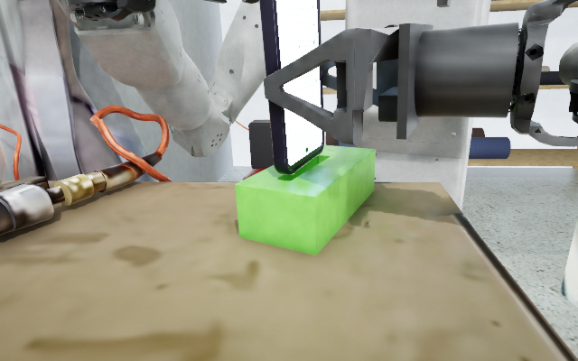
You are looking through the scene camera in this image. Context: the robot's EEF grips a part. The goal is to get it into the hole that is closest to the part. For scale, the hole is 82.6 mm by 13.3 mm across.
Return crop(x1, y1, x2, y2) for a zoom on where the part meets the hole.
crop(150, 0, 390, 240)
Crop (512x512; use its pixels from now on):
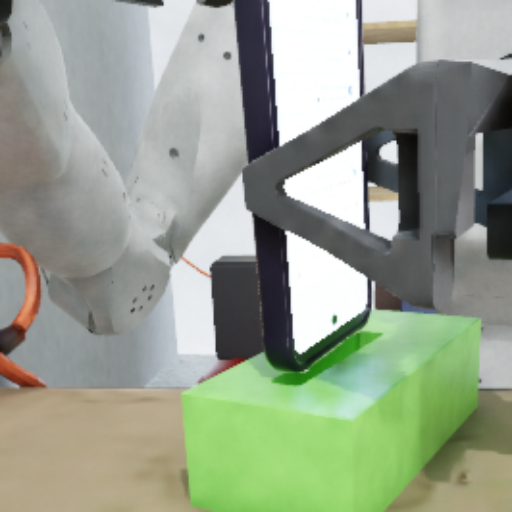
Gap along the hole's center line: 2.6 mm
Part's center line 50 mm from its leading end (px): [317, 227]
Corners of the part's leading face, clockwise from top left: [274, 374], [345, 324], [369, 326], [300, 377]
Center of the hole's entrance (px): [332, 355]

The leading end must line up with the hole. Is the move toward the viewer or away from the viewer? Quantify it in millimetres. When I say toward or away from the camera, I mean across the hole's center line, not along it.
Unclear from this view: probably between 8.0 mm toward and 5.0 mm away. A closer look or another angle would help.

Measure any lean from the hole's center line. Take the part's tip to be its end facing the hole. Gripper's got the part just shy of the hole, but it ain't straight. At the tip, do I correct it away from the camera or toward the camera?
Toward

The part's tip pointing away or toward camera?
away
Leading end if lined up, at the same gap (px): [332, 349]

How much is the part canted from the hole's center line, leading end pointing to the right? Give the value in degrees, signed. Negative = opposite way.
2
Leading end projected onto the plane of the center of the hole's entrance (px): [325, 354]
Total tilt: 3 degrees
